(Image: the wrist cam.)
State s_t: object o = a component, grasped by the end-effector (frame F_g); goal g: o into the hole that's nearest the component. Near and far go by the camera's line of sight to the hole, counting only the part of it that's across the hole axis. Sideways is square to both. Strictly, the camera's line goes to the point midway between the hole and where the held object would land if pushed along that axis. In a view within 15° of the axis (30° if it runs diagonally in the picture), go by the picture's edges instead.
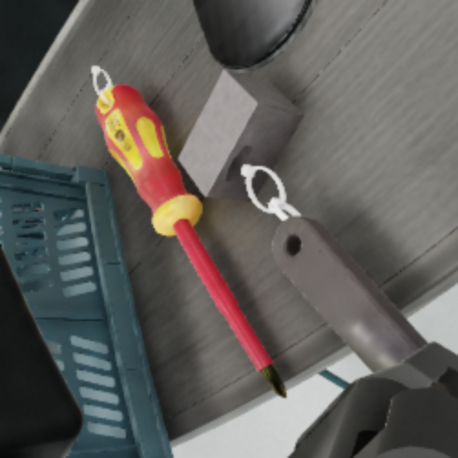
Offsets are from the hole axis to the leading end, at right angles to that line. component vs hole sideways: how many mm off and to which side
1 mm, right
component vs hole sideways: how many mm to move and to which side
1 mm, left
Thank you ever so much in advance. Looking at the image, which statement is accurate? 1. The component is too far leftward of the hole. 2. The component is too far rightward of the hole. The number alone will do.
2
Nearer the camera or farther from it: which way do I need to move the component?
Nearer the camera.
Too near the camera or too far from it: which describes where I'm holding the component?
Too far from it.
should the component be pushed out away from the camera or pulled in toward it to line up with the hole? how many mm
pulled in toward the camera, 2 mm
